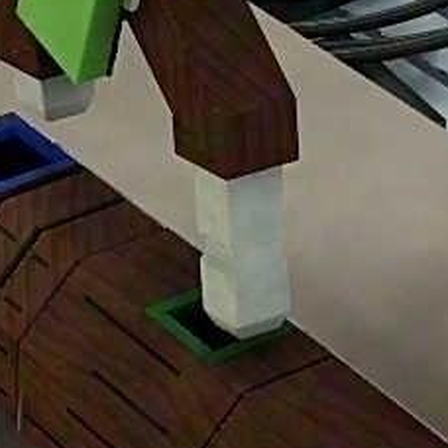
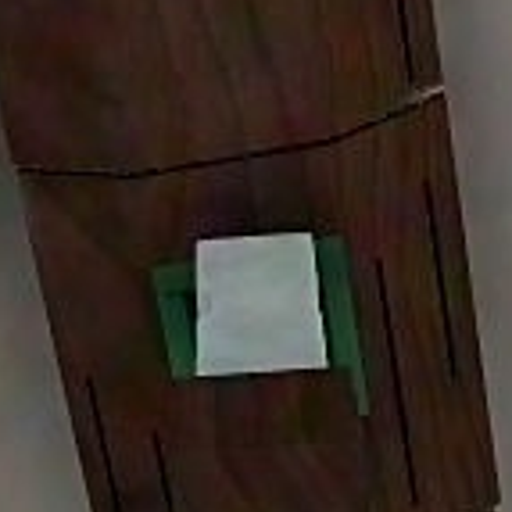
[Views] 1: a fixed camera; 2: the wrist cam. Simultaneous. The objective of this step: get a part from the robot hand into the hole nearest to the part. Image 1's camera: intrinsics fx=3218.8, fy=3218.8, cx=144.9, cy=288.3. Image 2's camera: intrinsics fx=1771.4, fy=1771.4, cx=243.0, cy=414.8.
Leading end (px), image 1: [247, 327]
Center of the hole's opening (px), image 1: [220, 318]
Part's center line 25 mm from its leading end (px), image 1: [239, 203]
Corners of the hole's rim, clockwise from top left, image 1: [168, 312], [227, 289], [273, 324], [213, 349]
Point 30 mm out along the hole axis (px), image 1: [228, 185]
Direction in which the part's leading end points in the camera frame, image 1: [0.07, 0.92, 0.40]
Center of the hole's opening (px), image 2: [262, 342]
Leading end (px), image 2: [256, 271]
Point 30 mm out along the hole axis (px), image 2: [269, 441]
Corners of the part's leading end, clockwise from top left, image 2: [205, 233], [301, 226], [305, 309], [213, 315]
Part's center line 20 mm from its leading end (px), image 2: [262, 371]
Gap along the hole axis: 4 mm
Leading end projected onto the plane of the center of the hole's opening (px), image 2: [255, 262]
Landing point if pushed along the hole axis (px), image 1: [246, 343]
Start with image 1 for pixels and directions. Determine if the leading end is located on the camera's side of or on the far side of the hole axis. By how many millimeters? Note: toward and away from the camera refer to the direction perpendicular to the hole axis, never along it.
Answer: 8 mm to the camera's side
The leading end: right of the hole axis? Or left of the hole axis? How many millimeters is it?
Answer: 5 mm right
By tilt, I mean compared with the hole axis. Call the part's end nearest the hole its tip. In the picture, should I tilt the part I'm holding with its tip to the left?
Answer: Yes
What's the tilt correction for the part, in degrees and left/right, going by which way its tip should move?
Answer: 6.8° left
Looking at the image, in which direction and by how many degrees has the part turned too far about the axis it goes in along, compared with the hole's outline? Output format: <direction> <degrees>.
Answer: clockwise 5.8
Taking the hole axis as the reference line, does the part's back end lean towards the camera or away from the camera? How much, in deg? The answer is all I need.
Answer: 11.0° away
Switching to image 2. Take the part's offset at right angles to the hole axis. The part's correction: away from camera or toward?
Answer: Away from the camera.
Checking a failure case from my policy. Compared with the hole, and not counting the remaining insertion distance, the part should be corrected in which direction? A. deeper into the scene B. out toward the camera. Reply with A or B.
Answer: A
